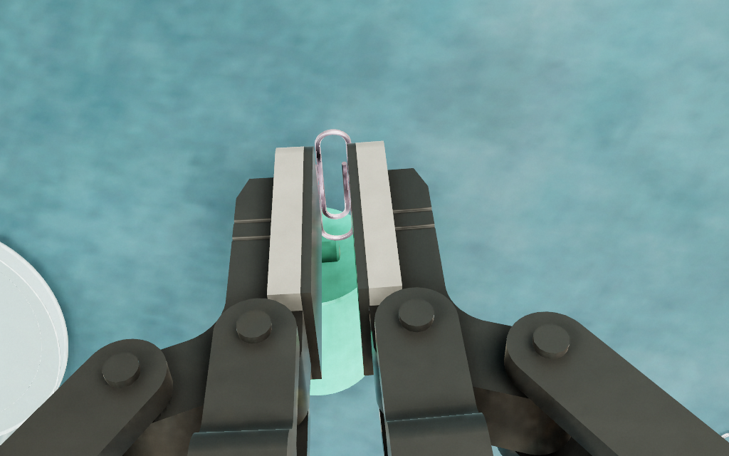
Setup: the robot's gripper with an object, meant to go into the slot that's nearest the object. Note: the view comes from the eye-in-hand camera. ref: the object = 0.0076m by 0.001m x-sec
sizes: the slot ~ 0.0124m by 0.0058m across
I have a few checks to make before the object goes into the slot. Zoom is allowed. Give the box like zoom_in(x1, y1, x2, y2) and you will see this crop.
zoom_in(260, 100, 440, 280)
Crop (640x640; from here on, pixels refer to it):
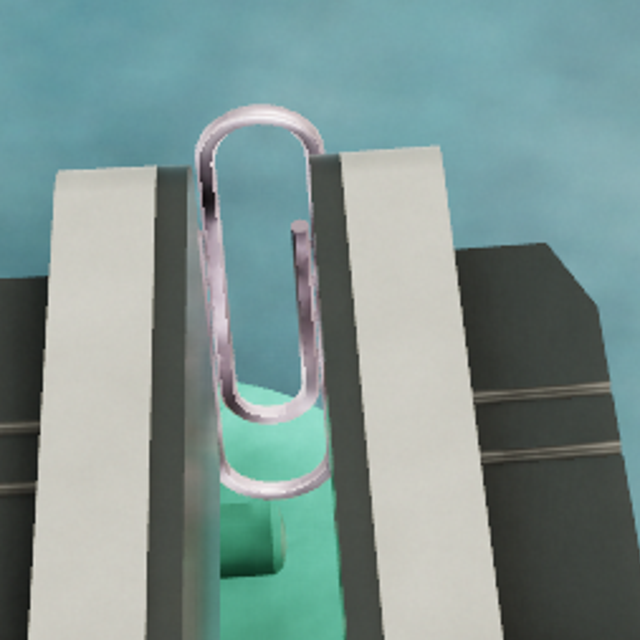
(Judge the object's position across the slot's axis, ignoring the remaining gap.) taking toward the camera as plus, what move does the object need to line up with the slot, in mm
-2 mm
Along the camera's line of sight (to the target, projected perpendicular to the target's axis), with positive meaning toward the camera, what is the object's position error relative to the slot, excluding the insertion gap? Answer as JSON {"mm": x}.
{"mm": 2}
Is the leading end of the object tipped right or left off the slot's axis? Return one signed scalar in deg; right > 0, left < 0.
1.0
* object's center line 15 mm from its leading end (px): x=262, y=307
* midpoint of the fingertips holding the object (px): x=263, y=383
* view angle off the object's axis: 42.4°
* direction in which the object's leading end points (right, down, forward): [0.04, 0.68, 0.73]
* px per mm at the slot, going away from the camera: 12.8
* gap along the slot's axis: 5 mm
